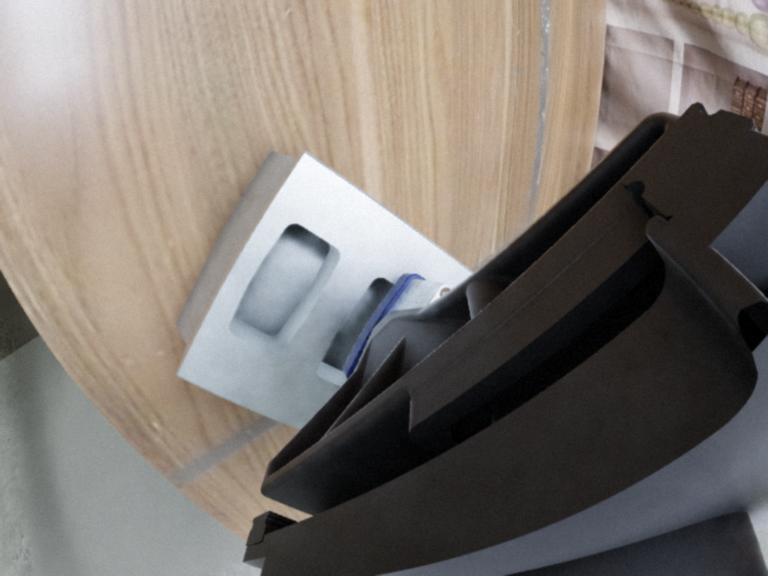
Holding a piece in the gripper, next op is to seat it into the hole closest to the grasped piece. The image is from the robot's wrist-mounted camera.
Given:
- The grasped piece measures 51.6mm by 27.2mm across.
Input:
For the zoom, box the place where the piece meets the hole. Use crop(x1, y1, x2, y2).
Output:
crop(220, 230, 490, 500)
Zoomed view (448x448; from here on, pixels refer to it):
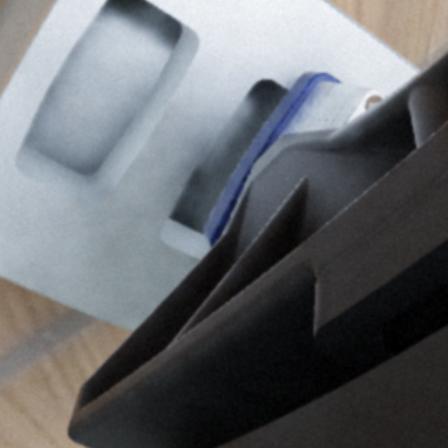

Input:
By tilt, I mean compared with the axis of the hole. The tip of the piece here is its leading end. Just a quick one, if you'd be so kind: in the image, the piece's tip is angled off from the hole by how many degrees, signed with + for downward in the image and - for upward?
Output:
+11°

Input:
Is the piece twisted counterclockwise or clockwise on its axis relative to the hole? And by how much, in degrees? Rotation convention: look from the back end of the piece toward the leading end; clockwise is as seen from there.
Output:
Clockwise, 2°

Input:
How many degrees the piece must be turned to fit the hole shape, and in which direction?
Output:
2° counterclockwise

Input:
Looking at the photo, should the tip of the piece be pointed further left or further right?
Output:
It should be pointed further left.

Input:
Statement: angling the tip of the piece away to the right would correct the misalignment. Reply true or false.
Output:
false

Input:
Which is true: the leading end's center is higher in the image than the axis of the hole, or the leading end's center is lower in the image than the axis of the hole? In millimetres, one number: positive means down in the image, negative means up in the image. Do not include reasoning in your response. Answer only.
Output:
-3

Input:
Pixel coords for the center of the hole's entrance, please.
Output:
[245, 179]

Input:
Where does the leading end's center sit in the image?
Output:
[288, 173]

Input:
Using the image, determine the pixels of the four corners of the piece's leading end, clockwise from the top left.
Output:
[300, 63], [377, 118], [276, 278], [193, 232]

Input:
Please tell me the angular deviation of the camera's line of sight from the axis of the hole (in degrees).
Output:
29°

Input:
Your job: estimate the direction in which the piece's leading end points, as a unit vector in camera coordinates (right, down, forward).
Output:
[-0.28, -0.08, 0.96]

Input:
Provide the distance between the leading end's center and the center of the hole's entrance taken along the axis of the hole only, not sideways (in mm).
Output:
7 mm

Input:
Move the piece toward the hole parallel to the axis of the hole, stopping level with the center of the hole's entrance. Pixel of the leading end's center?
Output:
[278, 164]

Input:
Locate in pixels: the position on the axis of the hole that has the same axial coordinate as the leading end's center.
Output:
[254, 189]
